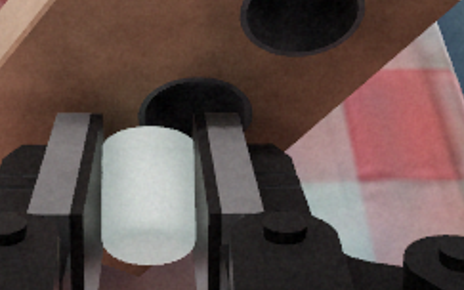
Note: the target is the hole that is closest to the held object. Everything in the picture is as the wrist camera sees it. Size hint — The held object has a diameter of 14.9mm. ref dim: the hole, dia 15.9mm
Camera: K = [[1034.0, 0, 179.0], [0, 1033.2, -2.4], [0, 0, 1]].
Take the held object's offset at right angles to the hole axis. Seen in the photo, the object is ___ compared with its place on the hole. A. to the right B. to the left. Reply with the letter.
B
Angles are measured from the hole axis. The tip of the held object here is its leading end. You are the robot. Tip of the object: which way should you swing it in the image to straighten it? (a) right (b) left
b
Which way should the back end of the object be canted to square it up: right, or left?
It should be canted right.
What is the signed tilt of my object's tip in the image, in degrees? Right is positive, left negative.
2°
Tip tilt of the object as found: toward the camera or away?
As found, the tip is tilted 10° toward the camera.
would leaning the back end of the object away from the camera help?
no
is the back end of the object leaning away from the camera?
yes
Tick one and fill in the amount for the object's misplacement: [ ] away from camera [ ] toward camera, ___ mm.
Away from camera, 1.5 mm
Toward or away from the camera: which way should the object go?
Toward the camera
